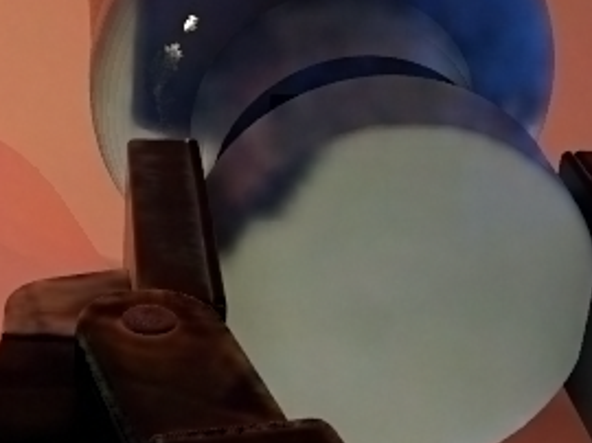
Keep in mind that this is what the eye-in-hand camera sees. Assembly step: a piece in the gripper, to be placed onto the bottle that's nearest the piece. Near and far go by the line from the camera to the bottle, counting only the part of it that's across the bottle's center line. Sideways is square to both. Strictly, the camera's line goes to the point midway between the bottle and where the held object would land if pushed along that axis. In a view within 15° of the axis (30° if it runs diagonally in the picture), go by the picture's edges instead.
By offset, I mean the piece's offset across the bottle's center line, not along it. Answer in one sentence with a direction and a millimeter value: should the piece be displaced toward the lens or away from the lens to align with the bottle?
It should be displaced 1.9 mm toward the lens.
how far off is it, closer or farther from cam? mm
farther, 1.9 mm
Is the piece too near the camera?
No
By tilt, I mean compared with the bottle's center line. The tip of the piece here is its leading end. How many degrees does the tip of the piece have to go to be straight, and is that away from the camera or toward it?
4°, toward the camera
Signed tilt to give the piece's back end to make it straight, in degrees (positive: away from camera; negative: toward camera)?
+4°
